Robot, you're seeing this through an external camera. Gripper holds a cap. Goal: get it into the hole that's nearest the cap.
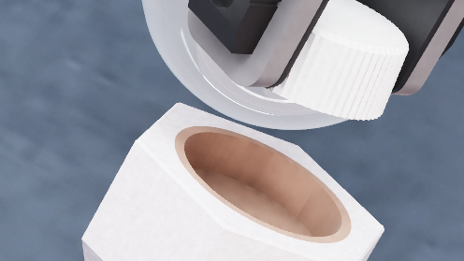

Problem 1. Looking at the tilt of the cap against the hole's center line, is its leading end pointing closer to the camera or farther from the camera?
closer

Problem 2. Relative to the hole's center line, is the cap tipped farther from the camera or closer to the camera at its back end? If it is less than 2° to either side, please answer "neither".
farther

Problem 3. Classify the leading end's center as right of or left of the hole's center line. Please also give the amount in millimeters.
left, 2.9 mm

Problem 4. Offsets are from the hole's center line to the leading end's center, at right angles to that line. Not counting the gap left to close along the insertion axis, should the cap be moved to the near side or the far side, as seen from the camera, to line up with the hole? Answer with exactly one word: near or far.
far

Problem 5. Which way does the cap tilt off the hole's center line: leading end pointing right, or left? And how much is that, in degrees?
right, 6.4°

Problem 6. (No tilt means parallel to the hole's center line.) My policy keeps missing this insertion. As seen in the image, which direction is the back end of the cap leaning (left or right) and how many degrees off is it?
Left, 6.4 degrees
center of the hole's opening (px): (263, 183)
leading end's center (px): (304, 80)
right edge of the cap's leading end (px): (382, 114)
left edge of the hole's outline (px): (186, 139)
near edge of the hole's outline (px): (246, 213)
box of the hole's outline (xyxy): [184, 132, 341, 236]
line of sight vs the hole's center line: 68.2°

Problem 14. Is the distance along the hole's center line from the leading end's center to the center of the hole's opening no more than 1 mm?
no
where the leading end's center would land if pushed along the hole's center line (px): (245, 184)
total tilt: 7.4°
